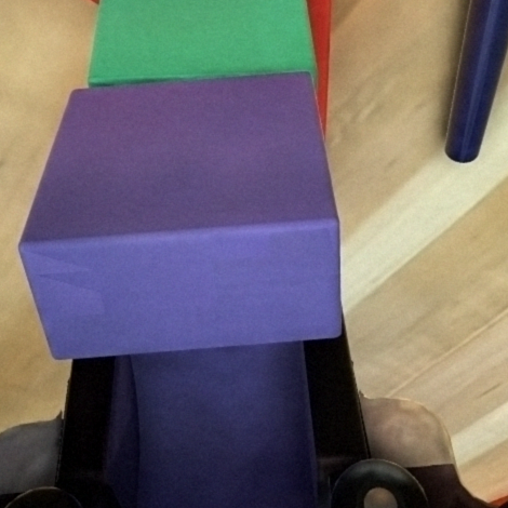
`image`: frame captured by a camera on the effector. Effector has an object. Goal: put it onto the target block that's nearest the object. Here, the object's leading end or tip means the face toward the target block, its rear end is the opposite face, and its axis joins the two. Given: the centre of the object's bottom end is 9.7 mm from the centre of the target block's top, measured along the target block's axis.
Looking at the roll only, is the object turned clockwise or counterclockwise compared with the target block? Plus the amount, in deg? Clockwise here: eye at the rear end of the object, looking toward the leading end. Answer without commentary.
1.7° counterclockwise
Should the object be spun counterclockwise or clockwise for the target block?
Clockwise
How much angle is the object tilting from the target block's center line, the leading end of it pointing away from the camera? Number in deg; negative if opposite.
+11.8
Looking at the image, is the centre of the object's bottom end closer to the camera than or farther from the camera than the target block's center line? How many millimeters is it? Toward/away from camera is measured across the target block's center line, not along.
1.6 mm closer
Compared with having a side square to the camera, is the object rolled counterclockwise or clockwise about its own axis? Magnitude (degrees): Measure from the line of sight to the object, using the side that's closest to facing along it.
5.8° counterclockwise
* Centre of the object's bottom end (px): (216,267)
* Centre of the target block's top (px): (218,232)
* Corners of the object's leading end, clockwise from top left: (70,87), (312,67), (323,399), (145,414)
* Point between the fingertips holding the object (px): (214,286)
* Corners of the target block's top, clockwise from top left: (82,80), (320,69), (312,338), (147,347)
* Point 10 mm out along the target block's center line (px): (218,274)
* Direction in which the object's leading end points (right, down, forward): [-0.06, -0.57, 0.82]
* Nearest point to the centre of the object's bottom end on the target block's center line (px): (218,272)
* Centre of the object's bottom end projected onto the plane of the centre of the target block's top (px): (216,227)
